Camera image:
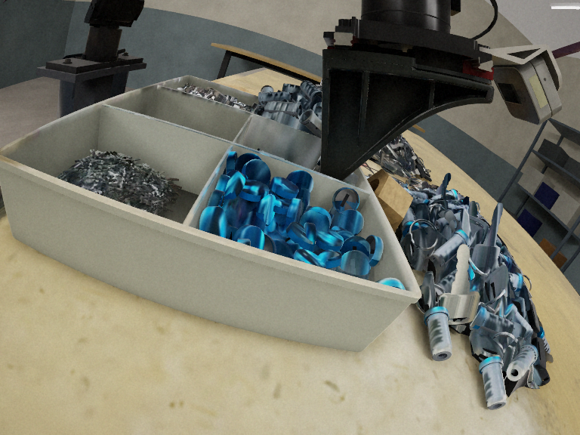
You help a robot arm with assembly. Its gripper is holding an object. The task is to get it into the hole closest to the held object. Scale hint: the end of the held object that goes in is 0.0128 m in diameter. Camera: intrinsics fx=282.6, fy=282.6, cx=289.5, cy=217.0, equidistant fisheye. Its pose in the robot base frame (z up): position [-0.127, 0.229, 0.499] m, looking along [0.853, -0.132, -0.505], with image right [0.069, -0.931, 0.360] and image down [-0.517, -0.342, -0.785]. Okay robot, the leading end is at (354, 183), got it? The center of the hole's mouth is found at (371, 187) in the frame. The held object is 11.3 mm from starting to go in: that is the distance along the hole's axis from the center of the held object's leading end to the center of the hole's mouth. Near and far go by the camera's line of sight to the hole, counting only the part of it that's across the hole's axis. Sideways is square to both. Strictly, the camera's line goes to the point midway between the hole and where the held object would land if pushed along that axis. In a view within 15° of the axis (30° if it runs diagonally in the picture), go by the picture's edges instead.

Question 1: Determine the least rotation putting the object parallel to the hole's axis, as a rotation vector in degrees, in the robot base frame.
[12, -2, 7]
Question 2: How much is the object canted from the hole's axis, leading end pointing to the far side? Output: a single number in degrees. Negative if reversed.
-10
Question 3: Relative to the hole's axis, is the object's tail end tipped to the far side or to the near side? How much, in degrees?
10° to the far side
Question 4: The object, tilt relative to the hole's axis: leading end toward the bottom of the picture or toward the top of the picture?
up
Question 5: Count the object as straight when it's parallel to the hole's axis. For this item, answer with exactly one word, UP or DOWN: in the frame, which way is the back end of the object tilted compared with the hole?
DOWN
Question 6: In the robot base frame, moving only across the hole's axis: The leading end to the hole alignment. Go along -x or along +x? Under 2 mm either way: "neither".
neither
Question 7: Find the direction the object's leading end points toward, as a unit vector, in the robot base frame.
[-0.13, -0.99, -0.07]
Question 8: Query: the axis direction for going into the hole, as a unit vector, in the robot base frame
[0.00, -0.96, -0.28]
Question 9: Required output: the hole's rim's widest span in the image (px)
21
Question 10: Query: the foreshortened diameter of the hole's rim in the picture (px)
9
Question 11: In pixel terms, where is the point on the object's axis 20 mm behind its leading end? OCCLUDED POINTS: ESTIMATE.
(329, 169)
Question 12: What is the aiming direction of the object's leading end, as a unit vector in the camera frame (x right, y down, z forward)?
[0.89, 0.46, 0.05]
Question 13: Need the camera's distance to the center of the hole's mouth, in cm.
20.3 cm
